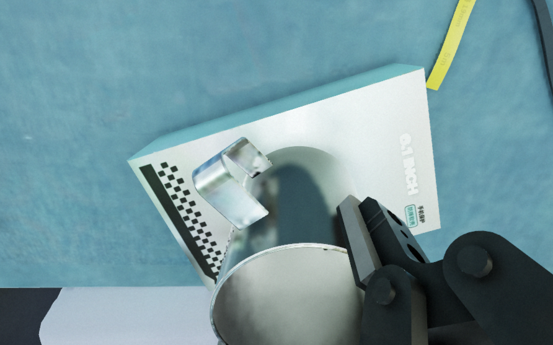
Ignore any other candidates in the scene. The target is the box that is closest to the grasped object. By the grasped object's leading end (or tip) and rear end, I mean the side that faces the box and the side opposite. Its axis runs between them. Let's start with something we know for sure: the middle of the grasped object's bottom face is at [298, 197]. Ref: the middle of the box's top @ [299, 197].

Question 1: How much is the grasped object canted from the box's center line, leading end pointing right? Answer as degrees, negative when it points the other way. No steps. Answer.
1
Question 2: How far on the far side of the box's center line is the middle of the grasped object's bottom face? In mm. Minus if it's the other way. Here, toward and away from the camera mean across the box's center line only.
-6.8
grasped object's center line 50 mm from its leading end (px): [301, 256]
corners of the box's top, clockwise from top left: [124, 160], [425, 66], [442, 228], [208, 292]
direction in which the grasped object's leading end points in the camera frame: [-0.04, -0.39, 0.92]
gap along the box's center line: 9.9 mm
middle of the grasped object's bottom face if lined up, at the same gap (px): [299, 206]
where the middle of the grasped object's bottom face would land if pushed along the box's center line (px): [297, 189]
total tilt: 1°
